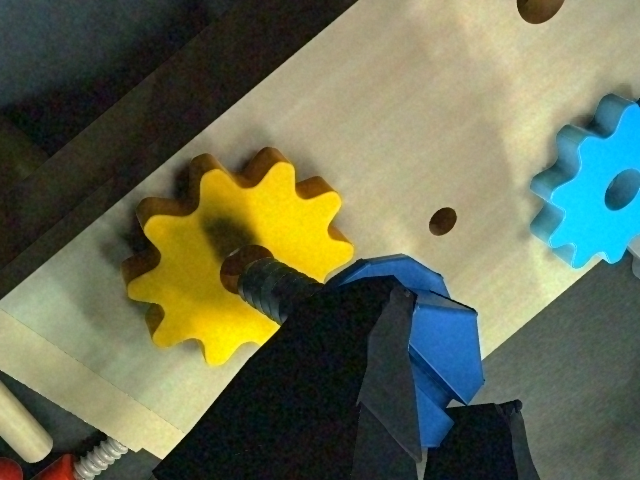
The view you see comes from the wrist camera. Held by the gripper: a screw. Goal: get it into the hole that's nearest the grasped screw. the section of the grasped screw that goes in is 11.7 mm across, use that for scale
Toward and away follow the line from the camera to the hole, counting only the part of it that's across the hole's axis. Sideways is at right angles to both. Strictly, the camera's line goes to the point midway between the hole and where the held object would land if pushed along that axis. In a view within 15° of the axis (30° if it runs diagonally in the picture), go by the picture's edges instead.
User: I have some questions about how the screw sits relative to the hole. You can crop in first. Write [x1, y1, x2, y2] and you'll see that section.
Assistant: [150, 230, 310, 390]
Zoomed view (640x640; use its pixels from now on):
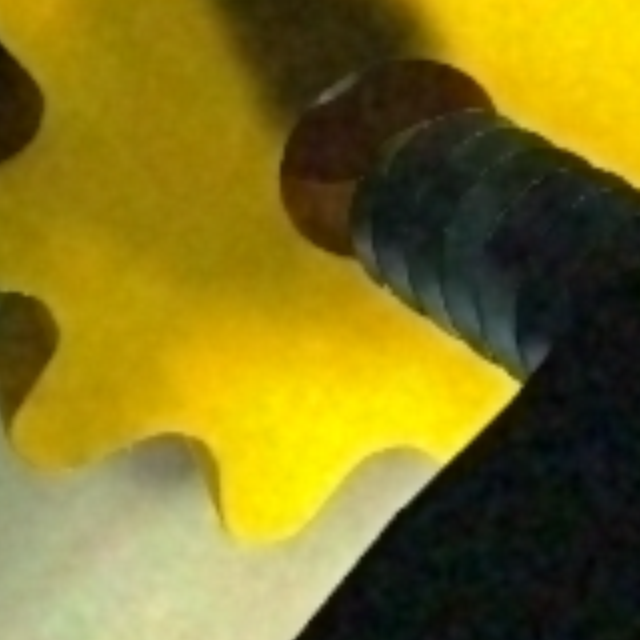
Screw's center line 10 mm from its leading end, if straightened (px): (493, 305)

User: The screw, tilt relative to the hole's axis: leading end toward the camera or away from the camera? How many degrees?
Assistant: 8.9 degrees away

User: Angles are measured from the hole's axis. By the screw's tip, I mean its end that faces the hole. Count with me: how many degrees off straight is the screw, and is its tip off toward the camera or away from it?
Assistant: 8.9 degrees, away from the camera.
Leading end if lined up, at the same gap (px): (422, 208)
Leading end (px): (432, 208)
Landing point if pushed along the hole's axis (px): (403, 161)
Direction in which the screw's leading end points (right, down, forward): [-0.53, -0.22, 0.82]
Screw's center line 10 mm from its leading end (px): (518, 259)

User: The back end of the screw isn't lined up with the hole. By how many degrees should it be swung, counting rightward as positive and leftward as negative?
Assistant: -13.8°

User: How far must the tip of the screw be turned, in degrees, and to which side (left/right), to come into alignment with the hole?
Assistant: 13.8 degrees, right
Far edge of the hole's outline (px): (441, 239)
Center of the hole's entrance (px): (393, 162)
